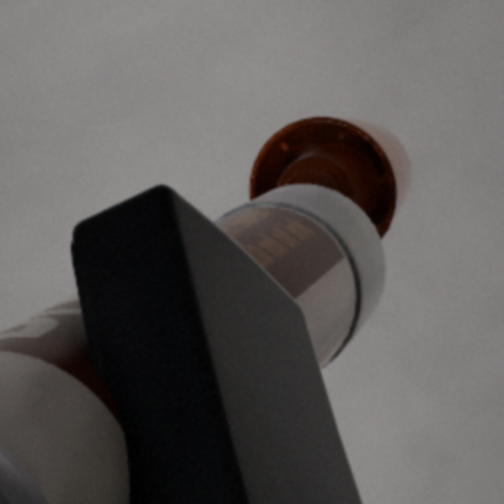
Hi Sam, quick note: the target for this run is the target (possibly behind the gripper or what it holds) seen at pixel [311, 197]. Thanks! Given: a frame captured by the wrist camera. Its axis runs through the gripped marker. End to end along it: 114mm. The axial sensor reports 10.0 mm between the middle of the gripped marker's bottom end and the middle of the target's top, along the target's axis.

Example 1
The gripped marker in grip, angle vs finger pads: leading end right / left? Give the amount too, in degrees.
1° right
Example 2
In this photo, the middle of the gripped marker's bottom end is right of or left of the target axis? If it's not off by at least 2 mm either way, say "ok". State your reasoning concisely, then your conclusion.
Leading end at (305, 265), target at (311, 197)
Gap along the axis ≈ 10.0 mm
Pushed straight on, it lands at (324, 252)
Its miss has a component of 12.9 px right
Scale that way ≈ 8.47 px/mm
Offset = 12.9 / 8.47 = 1.5 mm
=> ok
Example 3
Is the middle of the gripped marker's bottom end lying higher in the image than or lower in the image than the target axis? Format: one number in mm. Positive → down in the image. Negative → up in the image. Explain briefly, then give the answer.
Leading end at (305, 265), target at (311, 197)
Gap along the axis ≈ 10.0 mm
Pushed straight on, it lands at (324, 252)
Its miss has a component of 54.7 px down in the image
Scale that way ≈ 8.63 px/mm
Offset = 54.7 / 8.63 = 6.3 mm
=> +6.3
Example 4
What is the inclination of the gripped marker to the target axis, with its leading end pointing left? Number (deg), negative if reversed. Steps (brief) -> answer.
Leading end at (305, 265)
50 mm back along its center line: (167, 372)
If it were straight, that would be at (162, 363)
The difference has a component of 4.7 px right
At about 12.37 px/mm, that's 4.7 / 12.37 = 0.4 mm
Its back end leans asin(0.4 / 50) = 0° that way
=> 0
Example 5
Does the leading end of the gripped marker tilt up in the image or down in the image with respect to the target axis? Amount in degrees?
1° up
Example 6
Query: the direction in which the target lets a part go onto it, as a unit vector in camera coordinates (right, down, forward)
[0.27, -0.01, 0.96]
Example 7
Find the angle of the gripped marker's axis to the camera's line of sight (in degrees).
16
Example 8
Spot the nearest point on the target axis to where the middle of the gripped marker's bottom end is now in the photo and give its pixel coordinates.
(291, 206)
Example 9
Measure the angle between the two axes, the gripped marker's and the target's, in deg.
1
